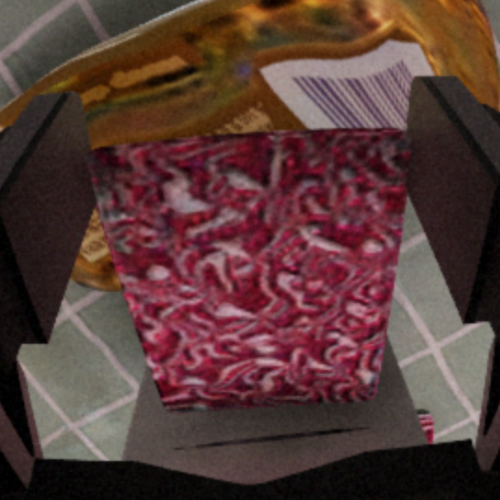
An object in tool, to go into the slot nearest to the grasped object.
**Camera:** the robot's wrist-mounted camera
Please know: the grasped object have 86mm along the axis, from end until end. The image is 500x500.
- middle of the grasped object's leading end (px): (270, 407)
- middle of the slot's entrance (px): (274, 438)
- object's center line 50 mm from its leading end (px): (259, 284)
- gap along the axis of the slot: 11 mm
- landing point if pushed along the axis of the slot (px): (275, 437)
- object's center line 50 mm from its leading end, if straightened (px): (244, 238)

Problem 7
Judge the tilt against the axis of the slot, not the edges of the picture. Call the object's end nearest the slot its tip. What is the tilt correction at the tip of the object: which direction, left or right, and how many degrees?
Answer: Right, 2°

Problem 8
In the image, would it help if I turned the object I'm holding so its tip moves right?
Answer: Yes

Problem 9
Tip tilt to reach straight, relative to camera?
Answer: 21° toward the camera.

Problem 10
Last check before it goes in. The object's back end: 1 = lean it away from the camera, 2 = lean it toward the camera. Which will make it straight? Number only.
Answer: 1

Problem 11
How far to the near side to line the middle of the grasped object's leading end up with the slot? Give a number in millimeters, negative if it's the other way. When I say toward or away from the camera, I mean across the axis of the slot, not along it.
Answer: 0
